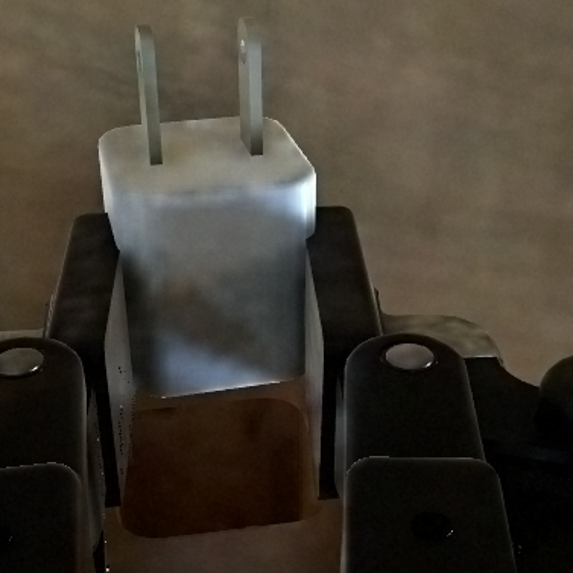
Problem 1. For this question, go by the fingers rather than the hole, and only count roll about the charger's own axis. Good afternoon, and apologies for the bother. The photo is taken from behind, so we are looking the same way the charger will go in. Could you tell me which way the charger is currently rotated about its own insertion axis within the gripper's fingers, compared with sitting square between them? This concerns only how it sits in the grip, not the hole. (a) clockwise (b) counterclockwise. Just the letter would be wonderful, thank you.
b

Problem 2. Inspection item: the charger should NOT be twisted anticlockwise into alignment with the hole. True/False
True

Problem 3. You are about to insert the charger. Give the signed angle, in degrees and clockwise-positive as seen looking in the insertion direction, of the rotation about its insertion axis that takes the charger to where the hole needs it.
+4°

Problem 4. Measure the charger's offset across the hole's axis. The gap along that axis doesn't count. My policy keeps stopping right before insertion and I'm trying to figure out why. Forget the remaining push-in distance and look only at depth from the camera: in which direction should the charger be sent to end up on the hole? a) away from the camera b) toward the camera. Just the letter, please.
b
